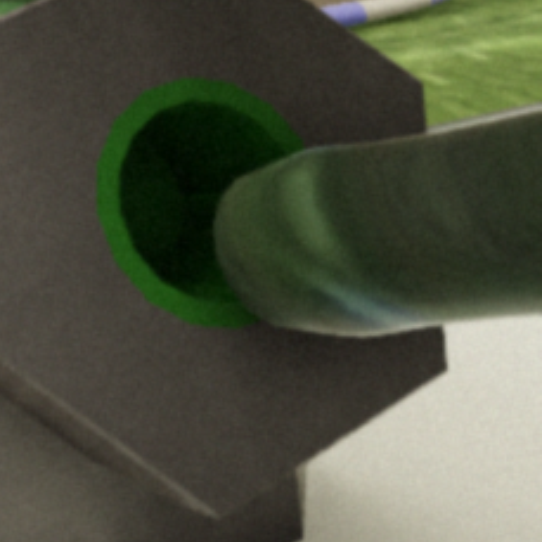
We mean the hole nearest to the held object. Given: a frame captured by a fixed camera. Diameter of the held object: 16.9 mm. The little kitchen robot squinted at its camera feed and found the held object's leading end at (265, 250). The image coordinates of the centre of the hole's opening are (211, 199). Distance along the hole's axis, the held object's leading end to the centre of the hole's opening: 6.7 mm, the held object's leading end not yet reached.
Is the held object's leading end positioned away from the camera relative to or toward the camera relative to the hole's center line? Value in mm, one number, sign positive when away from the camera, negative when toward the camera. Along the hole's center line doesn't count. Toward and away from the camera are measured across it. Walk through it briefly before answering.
Leading end at (265, 250), hole at (211, 199)
Gap along the axis ≈ 6.7 mm
Pushed straight in, it lands at (228, 249)
Its miss has a component of 10.8 px away from the camera
Scale that way ≈ 8.48 px/mm
Offset = 10.8 / 8.48 = 1.3 mm
So: 1.3

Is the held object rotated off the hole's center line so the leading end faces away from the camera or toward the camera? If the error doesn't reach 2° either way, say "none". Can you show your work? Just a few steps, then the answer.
Leading end at (265, 250)
20 mm back along its center line: (427, 227)
If it were straight, that would be at (406, 254)
The difference has a component of 28.2 px away from the camera
At about 10.54 px/mm, that's 28.2 / 10.54 = 2.7 mm
Its back end leans asin(2.7 / 20) = 8° that way, so its leading end points toward the camera
So: Toward

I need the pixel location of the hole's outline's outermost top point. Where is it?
(200, 99)

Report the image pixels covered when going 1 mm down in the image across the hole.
9.5

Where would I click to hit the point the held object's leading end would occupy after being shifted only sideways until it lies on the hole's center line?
(247, 197)
